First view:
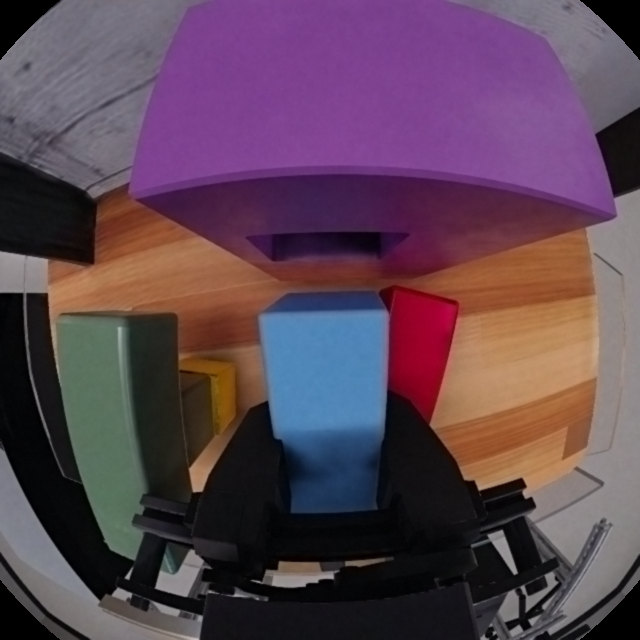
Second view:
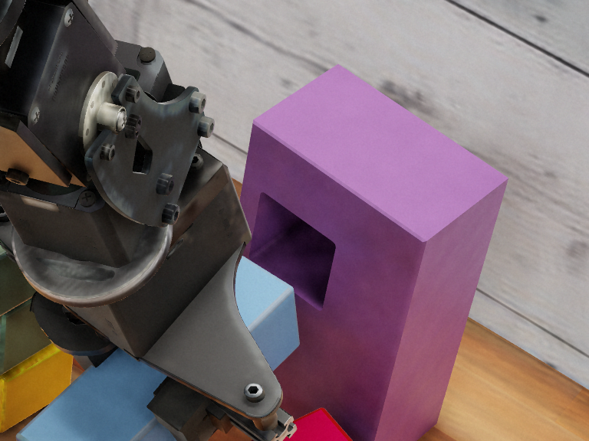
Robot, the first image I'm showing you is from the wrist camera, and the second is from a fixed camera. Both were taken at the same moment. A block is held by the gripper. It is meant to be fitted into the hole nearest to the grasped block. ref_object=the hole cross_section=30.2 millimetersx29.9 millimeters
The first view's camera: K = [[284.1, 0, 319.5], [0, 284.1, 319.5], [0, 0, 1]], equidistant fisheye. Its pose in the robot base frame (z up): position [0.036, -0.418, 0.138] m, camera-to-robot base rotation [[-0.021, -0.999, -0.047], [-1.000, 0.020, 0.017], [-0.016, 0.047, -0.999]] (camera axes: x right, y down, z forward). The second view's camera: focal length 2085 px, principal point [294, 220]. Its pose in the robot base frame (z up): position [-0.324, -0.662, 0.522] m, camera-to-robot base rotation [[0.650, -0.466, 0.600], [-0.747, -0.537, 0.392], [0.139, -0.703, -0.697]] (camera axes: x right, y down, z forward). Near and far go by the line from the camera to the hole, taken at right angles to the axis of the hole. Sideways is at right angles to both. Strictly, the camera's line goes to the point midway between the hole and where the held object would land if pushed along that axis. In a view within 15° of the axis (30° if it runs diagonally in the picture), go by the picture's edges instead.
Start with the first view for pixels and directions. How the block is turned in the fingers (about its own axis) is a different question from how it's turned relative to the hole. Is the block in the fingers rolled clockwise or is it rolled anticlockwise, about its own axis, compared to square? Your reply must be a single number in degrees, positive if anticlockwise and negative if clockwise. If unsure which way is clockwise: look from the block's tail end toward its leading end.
5.9
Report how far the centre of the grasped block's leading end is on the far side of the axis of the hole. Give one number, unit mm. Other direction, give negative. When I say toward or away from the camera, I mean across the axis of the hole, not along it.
10.8
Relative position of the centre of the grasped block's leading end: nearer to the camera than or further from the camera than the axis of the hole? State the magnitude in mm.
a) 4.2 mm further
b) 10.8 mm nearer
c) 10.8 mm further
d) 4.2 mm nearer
c
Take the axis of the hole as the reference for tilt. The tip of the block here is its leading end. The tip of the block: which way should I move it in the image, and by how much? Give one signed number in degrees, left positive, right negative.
-1.5°
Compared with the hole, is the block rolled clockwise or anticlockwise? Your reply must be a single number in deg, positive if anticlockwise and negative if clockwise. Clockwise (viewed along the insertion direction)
5.8
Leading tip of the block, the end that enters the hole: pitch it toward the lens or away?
Away
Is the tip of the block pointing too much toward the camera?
Yes
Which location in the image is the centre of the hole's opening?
[327, 249]
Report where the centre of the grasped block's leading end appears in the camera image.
[326, 299]
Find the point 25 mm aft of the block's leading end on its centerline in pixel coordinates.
[330, 385]
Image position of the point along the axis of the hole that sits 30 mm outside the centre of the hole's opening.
[329, 381]
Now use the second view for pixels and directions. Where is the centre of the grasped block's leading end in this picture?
[262, 293]
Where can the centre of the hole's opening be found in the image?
[291, 251]
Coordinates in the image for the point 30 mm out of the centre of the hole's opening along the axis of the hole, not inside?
[224, 300]
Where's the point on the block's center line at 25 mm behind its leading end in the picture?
[207, 345]
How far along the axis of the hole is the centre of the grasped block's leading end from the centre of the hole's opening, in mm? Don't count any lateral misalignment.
11.0 mm
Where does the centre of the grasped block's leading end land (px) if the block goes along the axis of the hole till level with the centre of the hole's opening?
[285, 275]
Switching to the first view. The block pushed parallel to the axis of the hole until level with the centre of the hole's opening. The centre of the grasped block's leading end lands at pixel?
[325, 257]
